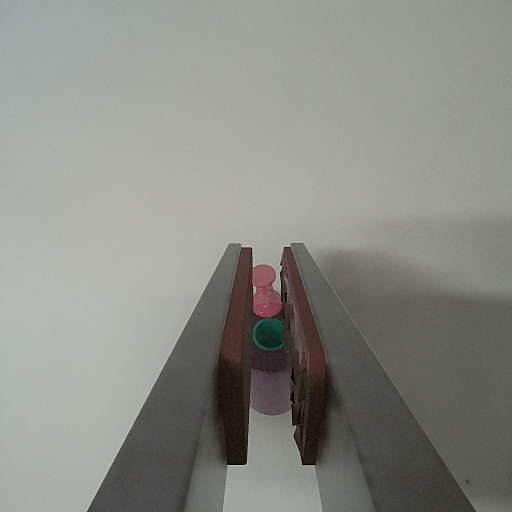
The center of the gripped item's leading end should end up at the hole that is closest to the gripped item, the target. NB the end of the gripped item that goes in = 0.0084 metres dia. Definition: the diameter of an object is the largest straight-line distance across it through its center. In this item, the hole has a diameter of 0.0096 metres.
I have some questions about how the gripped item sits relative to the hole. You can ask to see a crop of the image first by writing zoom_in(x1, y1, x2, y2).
zoom_in(200, 240, 340, 380)
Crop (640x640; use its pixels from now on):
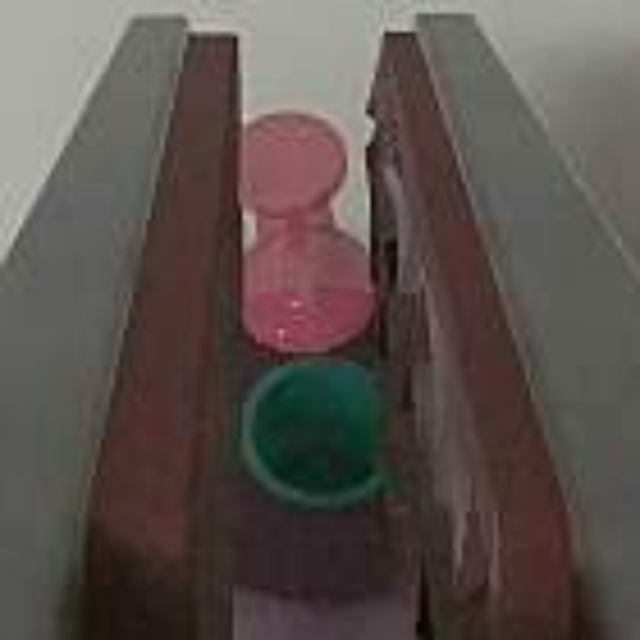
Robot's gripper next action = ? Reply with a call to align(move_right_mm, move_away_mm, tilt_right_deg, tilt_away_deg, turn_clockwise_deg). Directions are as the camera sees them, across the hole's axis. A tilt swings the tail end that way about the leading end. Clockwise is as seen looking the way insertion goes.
align(-0.1, -2.5, 5, 1, 0)
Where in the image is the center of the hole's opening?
[321, 427]
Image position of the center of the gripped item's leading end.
[322, 385]
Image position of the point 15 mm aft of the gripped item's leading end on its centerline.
[299, 249]
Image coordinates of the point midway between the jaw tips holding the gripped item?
[302, 189]
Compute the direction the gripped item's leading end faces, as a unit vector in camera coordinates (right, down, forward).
[0.13, 0.72, 0.69]
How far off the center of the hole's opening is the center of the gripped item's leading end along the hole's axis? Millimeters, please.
1.2 mm
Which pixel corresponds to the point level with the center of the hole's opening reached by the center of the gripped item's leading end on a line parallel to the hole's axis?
[322, 395]
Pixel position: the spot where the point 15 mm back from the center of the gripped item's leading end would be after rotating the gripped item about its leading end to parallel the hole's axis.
[319, 245]
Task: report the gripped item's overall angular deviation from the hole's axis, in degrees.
4.7
